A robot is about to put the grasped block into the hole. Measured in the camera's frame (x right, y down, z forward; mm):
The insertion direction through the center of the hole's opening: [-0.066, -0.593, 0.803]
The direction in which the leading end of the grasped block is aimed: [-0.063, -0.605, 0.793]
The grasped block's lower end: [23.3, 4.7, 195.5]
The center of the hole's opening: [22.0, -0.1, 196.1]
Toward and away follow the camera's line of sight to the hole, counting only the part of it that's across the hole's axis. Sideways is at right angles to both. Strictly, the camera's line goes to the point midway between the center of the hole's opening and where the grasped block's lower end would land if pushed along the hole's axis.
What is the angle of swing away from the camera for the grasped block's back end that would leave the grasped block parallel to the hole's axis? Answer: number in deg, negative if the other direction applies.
-1

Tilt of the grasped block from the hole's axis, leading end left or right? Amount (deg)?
0°

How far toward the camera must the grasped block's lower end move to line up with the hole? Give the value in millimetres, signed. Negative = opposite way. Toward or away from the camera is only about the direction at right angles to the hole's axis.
3.7

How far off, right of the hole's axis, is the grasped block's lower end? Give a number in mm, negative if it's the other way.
0.2
